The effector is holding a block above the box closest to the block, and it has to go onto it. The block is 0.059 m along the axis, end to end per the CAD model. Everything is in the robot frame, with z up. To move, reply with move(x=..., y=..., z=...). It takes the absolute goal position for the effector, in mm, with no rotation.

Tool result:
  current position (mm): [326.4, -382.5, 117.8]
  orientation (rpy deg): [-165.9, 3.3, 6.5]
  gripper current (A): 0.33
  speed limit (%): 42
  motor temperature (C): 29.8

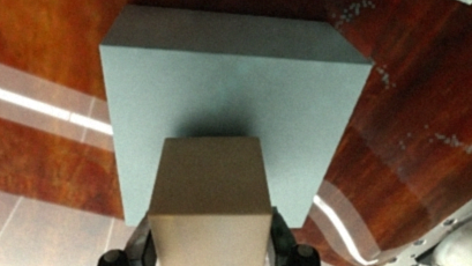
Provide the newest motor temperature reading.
29.8 C
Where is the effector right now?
[326.4, -382.5, 117.8]
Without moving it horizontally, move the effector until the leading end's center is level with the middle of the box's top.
move(x=326.4, y=-382.5, z=109.6)
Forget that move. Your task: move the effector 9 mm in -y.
move(x=326.4, y=-391.5, z=117.8)
